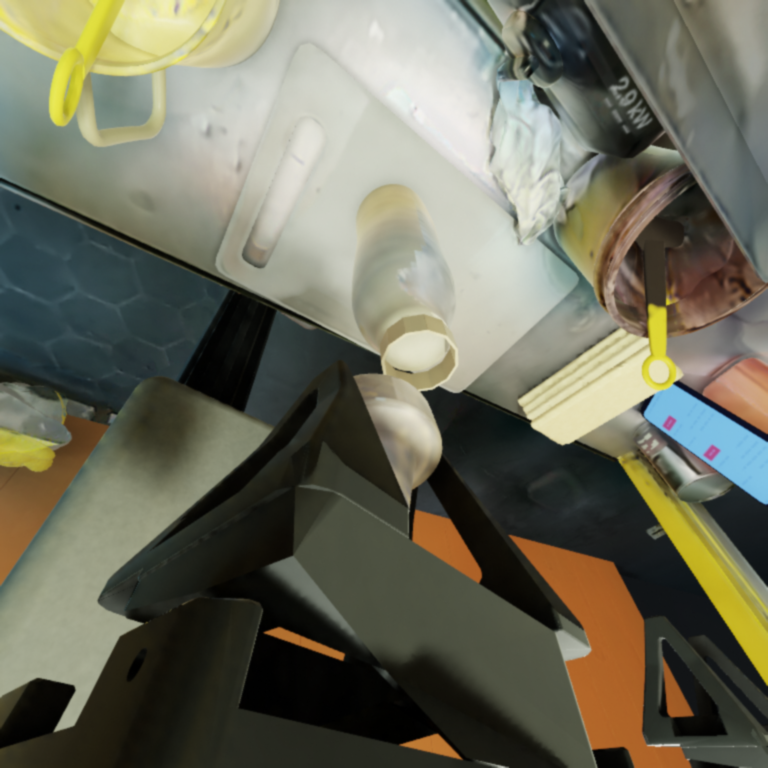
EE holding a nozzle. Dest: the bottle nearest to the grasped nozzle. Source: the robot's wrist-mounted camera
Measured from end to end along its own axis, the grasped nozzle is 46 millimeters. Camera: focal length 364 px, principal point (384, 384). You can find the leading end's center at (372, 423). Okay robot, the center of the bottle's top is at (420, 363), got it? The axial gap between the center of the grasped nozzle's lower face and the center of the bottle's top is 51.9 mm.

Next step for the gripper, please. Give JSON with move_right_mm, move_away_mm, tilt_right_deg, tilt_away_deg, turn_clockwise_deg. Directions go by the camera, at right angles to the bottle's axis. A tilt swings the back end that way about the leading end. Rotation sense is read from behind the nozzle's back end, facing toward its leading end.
{"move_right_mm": 23.1, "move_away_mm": 17.3, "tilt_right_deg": -3, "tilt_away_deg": 9, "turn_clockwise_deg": 0}
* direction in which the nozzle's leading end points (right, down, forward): [-0.09, -0.52, 0.85]
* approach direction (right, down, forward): [-0.06, -0.66, 0.75]
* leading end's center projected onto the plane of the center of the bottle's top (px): (368, 341)
